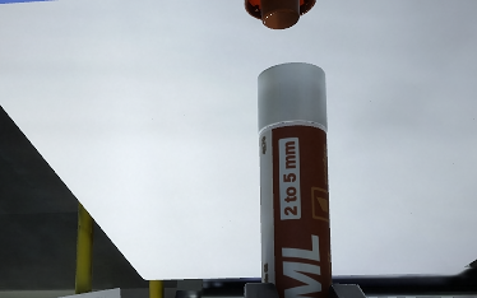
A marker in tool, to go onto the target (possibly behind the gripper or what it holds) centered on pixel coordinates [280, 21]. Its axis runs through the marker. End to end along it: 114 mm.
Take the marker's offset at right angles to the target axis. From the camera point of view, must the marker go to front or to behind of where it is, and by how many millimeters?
To front, 4 mm
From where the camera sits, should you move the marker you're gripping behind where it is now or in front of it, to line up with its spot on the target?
In front
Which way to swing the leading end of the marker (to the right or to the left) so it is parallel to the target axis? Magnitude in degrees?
left, 1 degree
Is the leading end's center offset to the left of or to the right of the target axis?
right
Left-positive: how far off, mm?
-2 mm
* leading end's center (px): (291,77)
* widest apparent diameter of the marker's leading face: 68 px
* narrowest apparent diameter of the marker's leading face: 29 px
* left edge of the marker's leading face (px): (257,79)
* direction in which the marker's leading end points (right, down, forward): [0.01, -0.98, 0.19]
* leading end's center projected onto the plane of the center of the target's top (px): (289,27)
